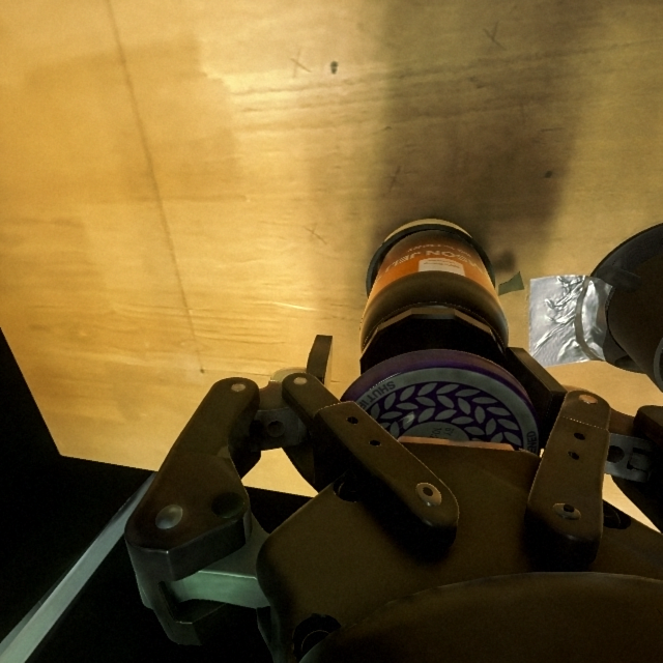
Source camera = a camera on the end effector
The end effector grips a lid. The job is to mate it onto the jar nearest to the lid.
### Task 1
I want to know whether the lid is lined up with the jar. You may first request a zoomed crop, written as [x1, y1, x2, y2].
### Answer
[230, 220, 600, 590]
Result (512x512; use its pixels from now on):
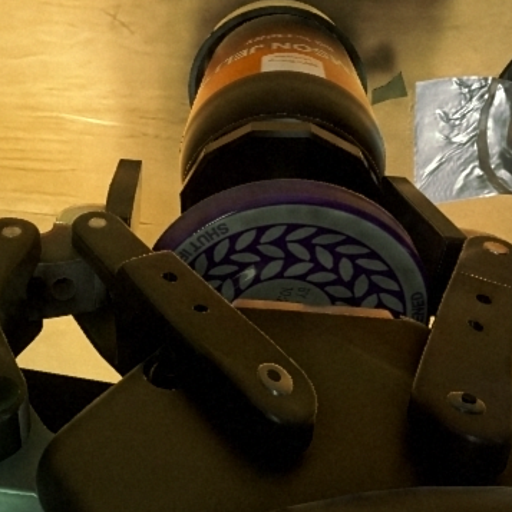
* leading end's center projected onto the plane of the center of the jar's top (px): [276, 221]
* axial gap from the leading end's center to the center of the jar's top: 35.0 mm

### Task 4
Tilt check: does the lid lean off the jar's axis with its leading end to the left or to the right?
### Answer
left

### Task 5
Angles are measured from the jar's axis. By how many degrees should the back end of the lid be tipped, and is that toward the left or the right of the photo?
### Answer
9°, toward the left.
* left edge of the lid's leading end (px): [139, 306]
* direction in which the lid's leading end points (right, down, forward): [0.07, -0.41, 0.91]
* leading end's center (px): [276, 301]
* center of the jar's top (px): [278, 220]
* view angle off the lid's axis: 41 degrees
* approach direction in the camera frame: [0.22, -0.44, 0.87]
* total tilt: 9 degrees
